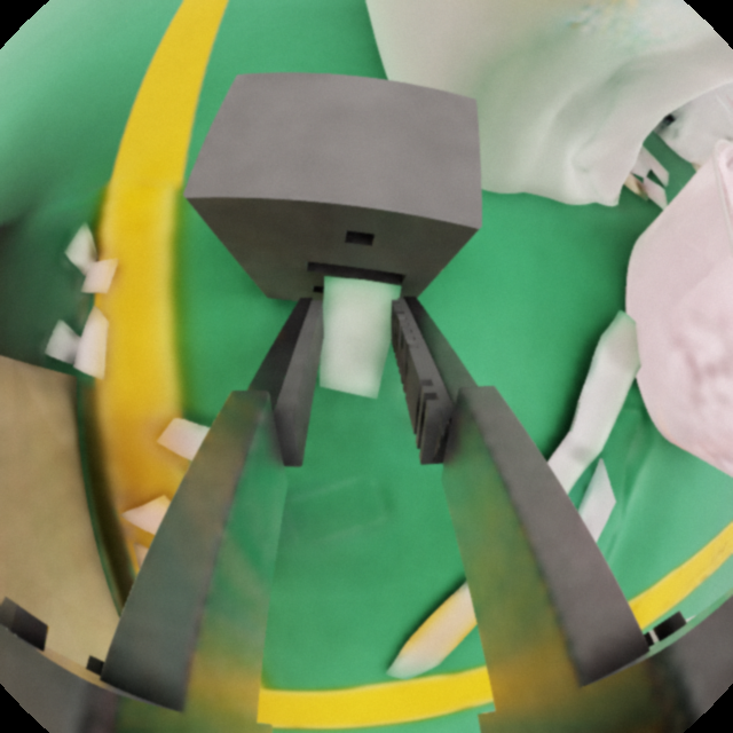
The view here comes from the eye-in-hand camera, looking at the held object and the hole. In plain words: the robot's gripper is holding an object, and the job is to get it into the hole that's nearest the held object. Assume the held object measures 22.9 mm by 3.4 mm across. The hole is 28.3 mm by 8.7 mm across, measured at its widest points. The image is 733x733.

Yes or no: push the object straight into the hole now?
No. Tilt the object's back end 12 degrees to the near side, pivoting on its leading end. Turn it 7 degrees clockwise, as seen from its back end. Shift the object 3 mm left and 5 mm to the near side. Then slide it straight in.

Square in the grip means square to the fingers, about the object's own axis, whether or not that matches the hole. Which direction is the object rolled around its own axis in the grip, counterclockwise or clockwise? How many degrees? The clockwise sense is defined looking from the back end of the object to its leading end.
Counterclockwise, 7 degrees
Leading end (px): (363, 280)
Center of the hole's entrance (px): (354, 272)
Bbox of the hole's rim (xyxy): [304, 261, 405, 283]
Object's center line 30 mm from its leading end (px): (349, 378)
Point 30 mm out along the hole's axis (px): (341, 378)
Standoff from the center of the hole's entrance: 0 mm
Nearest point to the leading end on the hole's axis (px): (354, 273)
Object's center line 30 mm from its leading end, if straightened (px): (350, 381)
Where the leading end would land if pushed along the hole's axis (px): (363, 278)
